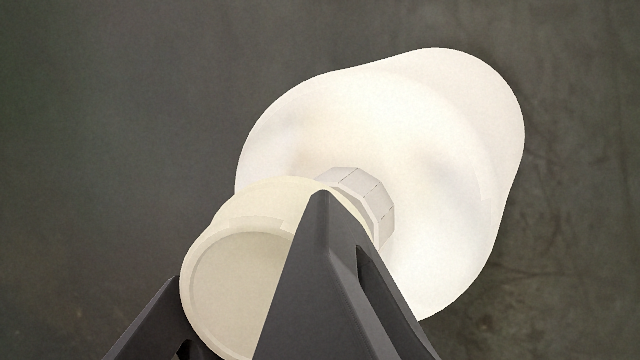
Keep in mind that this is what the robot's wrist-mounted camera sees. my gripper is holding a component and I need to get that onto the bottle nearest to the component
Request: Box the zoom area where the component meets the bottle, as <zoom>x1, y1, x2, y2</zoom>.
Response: <zoom>140, 10, 490, 360</zoom>
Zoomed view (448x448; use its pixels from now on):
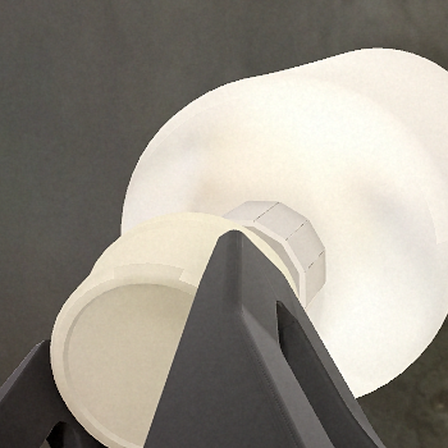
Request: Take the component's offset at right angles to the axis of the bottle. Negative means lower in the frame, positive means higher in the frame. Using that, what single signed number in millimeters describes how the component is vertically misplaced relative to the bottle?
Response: +7.1 mm
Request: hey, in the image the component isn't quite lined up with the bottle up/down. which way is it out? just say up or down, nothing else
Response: up
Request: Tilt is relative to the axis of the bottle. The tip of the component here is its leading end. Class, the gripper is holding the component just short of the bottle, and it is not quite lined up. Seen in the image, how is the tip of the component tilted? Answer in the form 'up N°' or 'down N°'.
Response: up 4°
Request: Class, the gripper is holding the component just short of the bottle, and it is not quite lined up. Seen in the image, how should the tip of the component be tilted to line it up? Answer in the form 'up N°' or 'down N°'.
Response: down 4°
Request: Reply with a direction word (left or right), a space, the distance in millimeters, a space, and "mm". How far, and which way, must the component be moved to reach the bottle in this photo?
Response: left 4.0 mm
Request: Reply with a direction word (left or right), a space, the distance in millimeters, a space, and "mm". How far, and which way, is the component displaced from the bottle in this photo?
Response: right 4.0 mm
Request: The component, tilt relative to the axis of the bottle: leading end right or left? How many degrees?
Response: left, 6 degrees
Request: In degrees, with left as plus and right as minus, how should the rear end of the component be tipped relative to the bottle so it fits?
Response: +6°
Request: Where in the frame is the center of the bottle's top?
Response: (239, 285)
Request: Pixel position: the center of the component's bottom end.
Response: (195, 311)
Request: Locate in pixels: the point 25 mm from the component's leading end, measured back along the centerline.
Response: (156, 372)
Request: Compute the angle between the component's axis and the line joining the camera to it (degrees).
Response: 27 degrees
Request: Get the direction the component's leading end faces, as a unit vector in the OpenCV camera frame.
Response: [0.21, -0.29, 0.93]
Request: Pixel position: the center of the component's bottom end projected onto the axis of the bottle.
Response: (176, 344)
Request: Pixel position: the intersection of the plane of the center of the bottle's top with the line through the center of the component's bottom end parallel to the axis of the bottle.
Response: (255, 257)
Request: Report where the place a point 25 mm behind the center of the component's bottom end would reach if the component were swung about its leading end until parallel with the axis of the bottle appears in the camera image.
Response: (139, 360)
